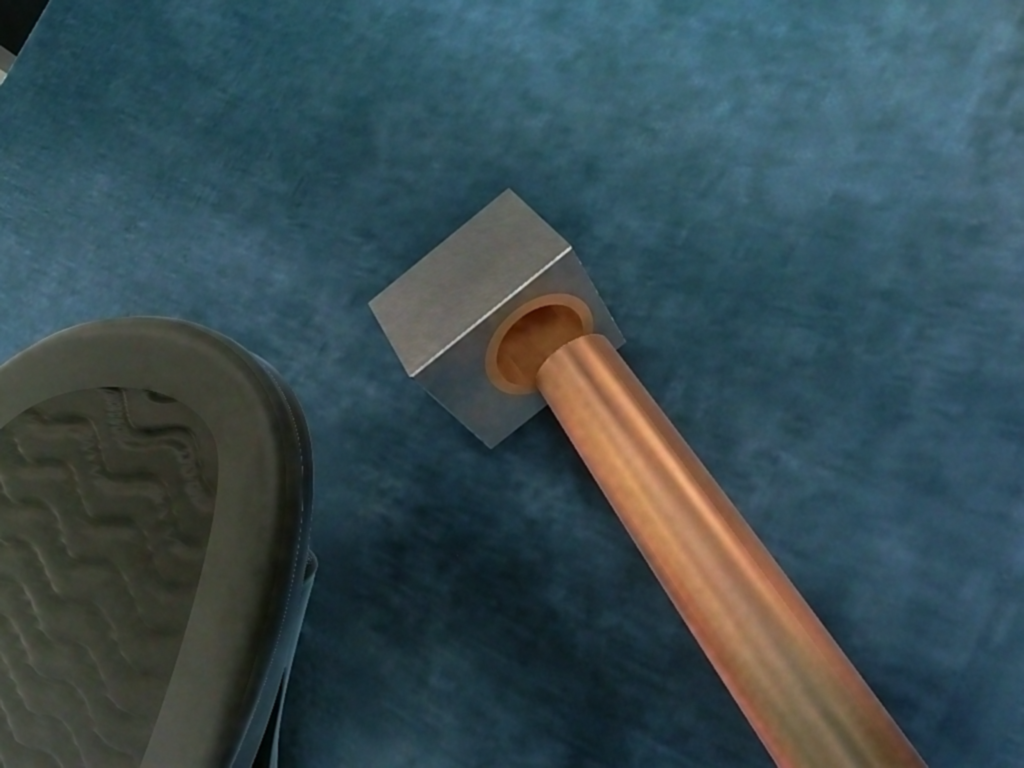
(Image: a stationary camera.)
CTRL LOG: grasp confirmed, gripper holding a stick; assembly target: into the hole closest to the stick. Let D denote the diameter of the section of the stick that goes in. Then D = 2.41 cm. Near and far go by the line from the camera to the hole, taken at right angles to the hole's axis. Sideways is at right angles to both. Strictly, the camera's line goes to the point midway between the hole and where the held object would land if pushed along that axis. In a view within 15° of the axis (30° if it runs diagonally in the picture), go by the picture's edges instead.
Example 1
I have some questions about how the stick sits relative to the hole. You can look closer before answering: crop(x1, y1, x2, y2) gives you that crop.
crop(430, 170, 860, 600)
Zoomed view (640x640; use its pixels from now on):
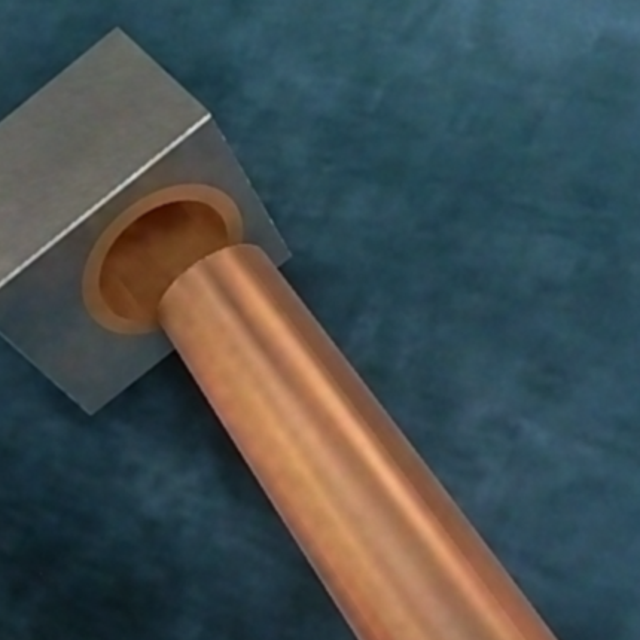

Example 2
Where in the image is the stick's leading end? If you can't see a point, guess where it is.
(209, 284)

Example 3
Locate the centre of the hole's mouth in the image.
(164, 262)

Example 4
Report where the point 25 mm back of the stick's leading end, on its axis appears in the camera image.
(283, 391)

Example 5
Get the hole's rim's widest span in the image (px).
146

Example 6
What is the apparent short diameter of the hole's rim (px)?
98

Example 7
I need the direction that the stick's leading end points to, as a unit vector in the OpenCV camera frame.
[-0.48, -0.76, 0.43]

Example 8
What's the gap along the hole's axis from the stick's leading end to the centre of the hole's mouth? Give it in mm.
5.0 mm

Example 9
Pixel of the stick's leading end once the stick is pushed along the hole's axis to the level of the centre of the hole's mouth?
(196, 269)

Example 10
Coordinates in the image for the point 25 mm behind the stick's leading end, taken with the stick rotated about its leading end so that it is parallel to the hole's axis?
(284, 371)

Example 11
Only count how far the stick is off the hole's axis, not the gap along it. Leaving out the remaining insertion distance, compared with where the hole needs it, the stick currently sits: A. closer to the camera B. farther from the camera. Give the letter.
B

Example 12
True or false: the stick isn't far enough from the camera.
False

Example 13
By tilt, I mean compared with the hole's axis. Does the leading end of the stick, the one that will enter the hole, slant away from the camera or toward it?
toward

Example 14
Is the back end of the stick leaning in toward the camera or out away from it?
away
